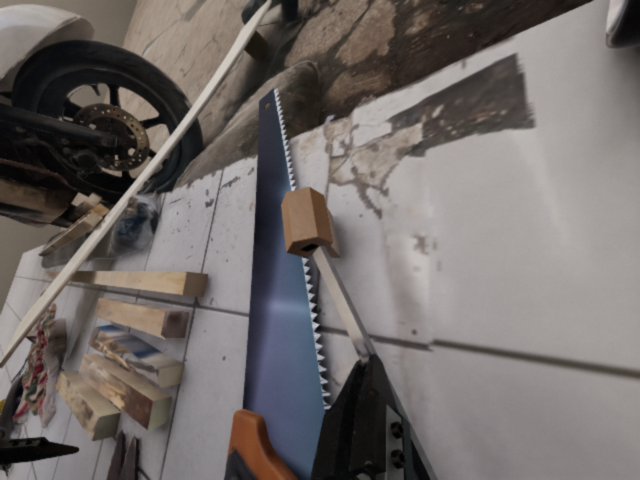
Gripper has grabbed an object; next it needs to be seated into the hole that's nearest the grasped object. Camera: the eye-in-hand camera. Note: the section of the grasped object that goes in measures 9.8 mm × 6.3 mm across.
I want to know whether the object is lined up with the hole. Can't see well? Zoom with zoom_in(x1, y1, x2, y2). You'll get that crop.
zoom_in(270, 200, 370, 300)
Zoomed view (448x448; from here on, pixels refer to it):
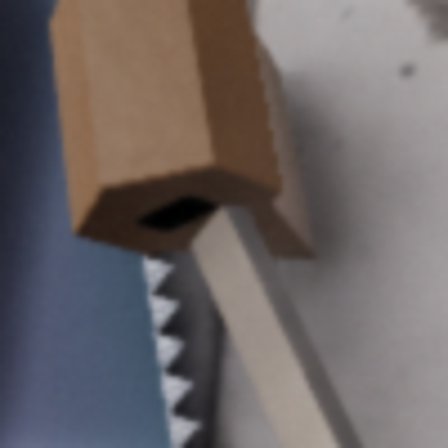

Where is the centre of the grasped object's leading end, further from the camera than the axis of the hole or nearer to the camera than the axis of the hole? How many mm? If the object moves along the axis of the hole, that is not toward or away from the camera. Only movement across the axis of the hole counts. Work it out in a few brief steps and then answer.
Leading end at (217, 224), hole at (177, 214)
Gap along the axis ≈ 5.0 mm
Pushed straight in, it lands at (213, 195)
Its miss has a component of 13.4 px nearer to the camera
Scale that way ≈ 2.54 px/mm
Offset = 13.4 / 2.54 = 5.3 mm
So: Nearer, 5.3 mm

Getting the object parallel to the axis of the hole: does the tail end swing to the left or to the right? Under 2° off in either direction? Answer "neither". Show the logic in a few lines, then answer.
Leading end at (217, 224)
30 mm back along its center line: (299, 397)
If it were straight, that would be at (249, 416)
The difference has a component of 51.8 px to the right
At about 7.02 px/mm, that's 51.8 / 7.02 = 7.4 mm
Its tail end leans asin(7.4 / 30) = 14° that way, so its leading end points to the left
So: Left

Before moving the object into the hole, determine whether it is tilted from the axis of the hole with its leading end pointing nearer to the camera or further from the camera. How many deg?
Further, 4°

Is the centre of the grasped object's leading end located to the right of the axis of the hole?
Yes

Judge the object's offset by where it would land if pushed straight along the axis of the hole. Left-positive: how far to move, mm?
6.0 mm

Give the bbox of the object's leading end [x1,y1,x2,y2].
[184, 204, 251, 243]

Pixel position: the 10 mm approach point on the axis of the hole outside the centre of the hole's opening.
(186, 272)

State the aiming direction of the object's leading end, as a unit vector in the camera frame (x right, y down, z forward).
[-0.39, -0.80, 0.46]
